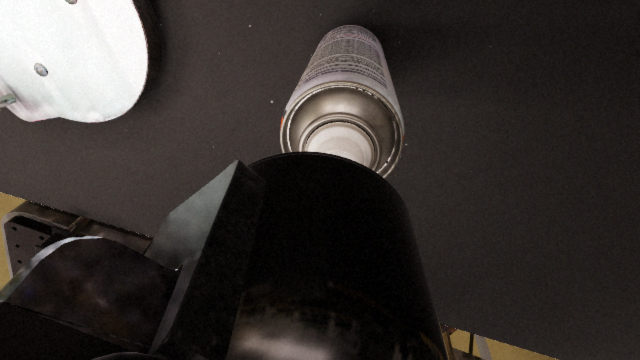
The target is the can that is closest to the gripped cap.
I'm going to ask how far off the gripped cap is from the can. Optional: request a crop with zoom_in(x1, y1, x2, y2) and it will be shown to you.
zoom_in(220, 50, 530, 360)
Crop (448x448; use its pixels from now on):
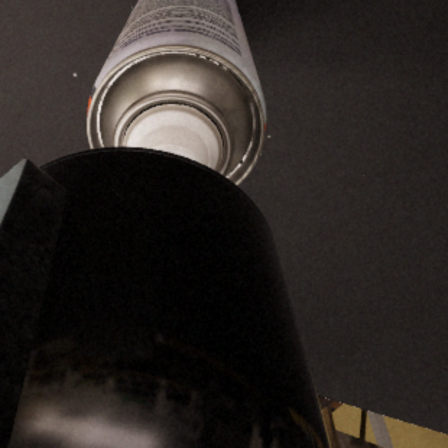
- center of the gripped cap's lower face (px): [128, 276]
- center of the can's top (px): [169, 178]
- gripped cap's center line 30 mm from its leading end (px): [112, 440]
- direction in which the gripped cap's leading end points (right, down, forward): [0.04, -0.54, 0.84]
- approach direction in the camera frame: [0.10, -0.54, 0.84]
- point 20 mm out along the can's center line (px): [164, 228]
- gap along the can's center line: 35.3 mm
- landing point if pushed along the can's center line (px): [147, 175]

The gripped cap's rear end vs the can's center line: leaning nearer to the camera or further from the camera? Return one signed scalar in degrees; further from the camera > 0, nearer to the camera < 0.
-1

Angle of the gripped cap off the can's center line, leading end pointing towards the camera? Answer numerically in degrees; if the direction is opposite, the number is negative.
-1

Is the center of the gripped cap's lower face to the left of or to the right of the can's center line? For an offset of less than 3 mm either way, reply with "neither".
left

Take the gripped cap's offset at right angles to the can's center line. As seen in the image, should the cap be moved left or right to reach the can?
Right
